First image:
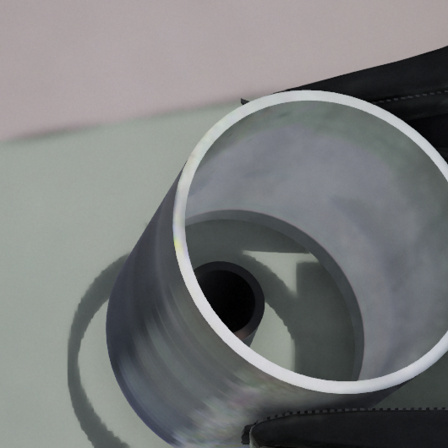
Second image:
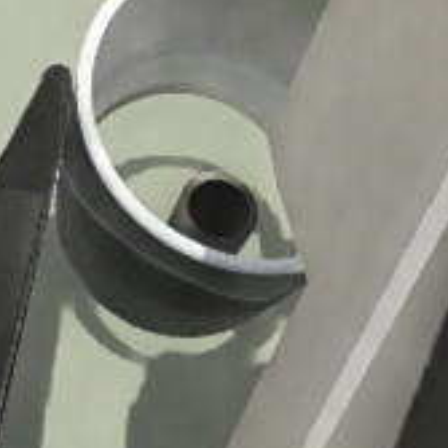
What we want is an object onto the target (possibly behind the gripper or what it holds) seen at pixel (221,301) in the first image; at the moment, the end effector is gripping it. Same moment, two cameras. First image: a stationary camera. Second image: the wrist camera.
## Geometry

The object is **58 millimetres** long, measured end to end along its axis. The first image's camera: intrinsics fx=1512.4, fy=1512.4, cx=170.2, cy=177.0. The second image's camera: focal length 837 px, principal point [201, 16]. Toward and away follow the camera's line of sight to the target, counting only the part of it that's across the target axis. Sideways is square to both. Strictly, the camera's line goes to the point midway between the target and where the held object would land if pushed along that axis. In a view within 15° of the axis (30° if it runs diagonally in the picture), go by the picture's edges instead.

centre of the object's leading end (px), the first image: [237, 335]
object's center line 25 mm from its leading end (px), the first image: [272, 297]
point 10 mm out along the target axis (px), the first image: [227, 284]
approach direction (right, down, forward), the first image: [-0.09, 0.41, 0.91]
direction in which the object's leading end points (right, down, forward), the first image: [-0.23, 0.38, 0.90]
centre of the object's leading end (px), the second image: [183, 202]
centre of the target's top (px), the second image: [219, 207]
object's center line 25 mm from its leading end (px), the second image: [209, 164]
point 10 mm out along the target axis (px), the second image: [230, 187]
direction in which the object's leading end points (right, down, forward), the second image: [-0.21, 0.48, 0.85]
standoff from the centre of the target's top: 6 mm
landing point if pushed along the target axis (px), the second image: [178, 213]
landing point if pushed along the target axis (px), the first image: [233, 343]
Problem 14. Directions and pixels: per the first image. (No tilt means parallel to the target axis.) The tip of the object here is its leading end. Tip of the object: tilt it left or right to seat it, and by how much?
Right by 8°
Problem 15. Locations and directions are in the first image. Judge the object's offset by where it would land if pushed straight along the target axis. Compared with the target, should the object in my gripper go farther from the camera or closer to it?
It should go farther from the camera.
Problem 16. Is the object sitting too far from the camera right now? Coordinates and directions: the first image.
No
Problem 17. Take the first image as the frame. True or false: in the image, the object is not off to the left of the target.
True
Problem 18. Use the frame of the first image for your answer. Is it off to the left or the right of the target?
right
